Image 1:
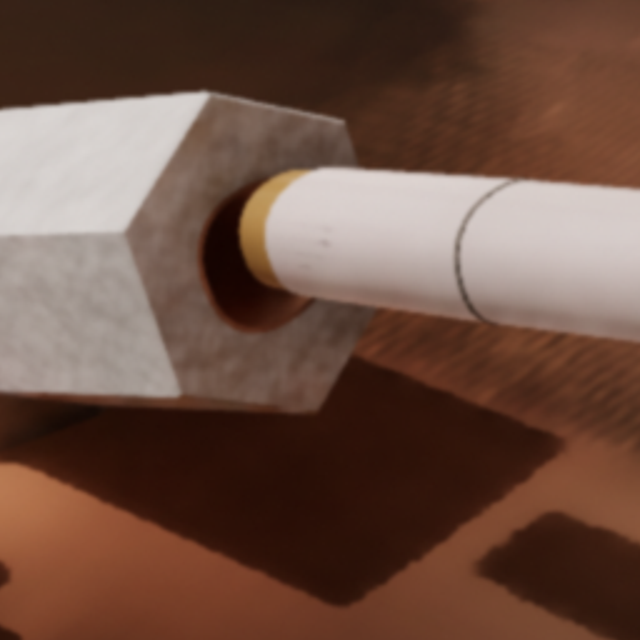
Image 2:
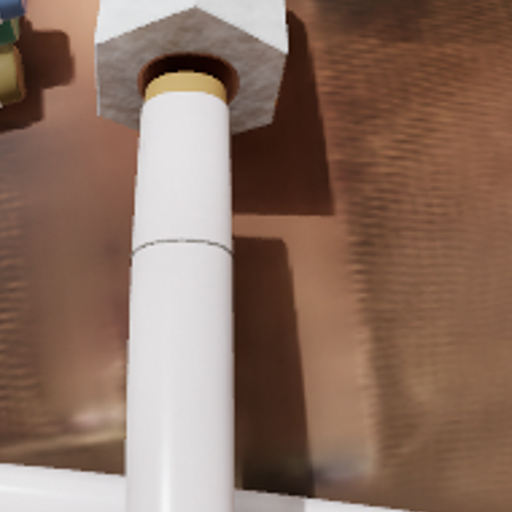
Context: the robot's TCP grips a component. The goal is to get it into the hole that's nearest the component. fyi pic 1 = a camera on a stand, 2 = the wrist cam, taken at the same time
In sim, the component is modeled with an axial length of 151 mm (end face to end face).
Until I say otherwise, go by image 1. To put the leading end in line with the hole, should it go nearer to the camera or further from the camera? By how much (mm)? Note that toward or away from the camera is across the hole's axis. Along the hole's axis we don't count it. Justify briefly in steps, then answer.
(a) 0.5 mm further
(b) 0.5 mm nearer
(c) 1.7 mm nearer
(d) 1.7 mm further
Image 1: leading end at [284, 227], hole at [265, 255]
Image 2: leading end at [185, 91], hole at [188, 83]
Let g be the gap along the axis, d the offset away from image 1's camera, and s the offset downward in image 1
s ≈ -3.1 mm
In image 1 it looks 2.2 mm out along the axis: 0.61 g + 0.79 d + 0.01 s = 2.2
In image 2 it looks -0.4 mm across the axis (right is positive): 0.92 d - 0.39 s = -0.4
Solving: g = 5.9 mm, d = -1.7 mm
Final answer: d
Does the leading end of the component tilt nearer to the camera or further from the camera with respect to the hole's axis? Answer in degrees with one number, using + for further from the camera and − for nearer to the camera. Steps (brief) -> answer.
If it were straight, the component would be seen about 38° from end-on
It's seen about 41° from end-on
Its tail end leans 41 - 38 = 3° further from the camera, so its leading end points nearer to the camera
Final answer: -3
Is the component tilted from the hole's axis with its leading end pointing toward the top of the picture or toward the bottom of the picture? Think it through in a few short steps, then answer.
Leading end at [284, 227]
50 mm back along its center line: [609, 262]
If it were straight, that would be at [593, 217]
The difference has a component of 44.9 px toward the bottom of the picture
At about 9.92 px/mm, that's 44.9 / 9.92 = 4.5 mm
Its tail end leans asin(4.5 / 50) = 5° that way, so its leading end points toward the top of the picture
Final answer: Up
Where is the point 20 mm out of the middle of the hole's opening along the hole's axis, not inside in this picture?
[377, 253]
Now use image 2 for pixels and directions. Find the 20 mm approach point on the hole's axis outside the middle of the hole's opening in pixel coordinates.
[185, 159]
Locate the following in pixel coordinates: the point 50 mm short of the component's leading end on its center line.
[180, 338]
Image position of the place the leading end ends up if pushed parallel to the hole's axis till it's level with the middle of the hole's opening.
[186, 70]
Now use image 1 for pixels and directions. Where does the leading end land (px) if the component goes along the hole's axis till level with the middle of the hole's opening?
[252, 228]
